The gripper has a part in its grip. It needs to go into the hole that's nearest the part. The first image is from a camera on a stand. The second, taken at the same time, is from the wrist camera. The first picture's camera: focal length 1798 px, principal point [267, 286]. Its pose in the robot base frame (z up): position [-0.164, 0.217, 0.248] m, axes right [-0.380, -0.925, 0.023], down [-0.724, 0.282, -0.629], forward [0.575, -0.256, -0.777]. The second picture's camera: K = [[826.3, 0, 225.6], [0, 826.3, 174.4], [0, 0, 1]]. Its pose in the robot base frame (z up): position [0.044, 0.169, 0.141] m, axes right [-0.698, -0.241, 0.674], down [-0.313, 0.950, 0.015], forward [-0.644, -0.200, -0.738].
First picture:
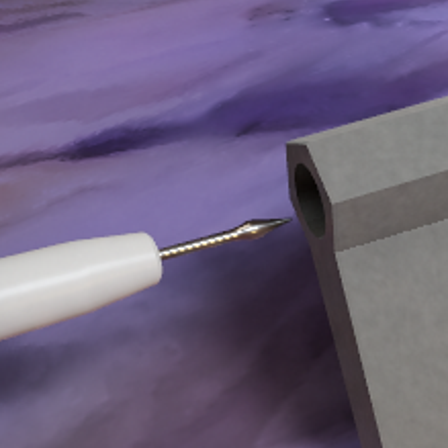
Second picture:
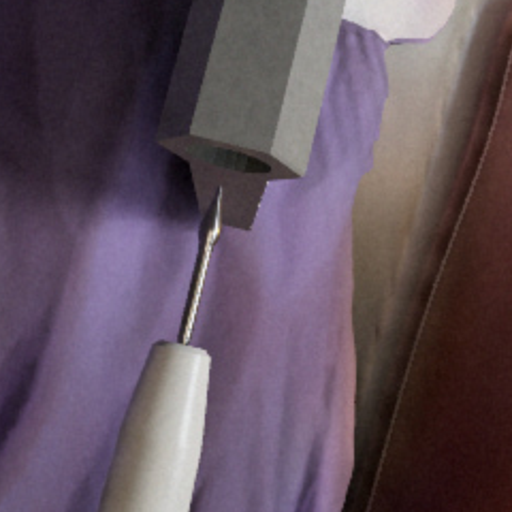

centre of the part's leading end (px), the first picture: [291, 218]
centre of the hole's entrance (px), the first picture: [309, 200]
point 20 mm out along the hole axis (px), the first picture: [169, 242]
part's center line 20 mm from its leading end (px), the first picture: [151, 257]
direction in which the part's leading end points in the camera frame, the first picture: [0.92, -0.26, 0.28]
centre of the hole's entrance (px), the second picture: [228, 159]
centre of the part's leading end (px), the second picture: [220, 185]
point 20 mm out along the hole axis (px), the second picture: [187, 324]
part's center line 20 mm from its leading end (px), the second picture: [181, 350]
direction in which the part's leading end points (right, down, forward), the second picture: [0.22, -0.95, 0.22]
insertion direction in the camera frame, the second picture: [0.24, -0.95, 0.20]
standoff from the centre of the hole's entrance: 0.0030 m
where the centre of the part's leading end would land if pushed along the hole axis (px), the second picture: [226, 162]
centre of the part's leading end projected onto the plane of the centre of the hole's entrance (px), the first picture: [312, 212]
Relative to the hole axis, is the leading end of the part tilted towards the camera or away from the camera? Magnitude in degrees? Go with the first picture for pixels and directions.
1° away
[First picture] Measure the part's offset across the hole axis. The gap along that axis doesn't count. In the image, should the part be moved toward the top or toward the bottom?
Top
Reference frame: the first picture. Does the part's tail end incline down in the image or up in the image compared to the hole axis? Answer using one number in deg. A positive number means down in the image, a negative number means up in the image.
-1
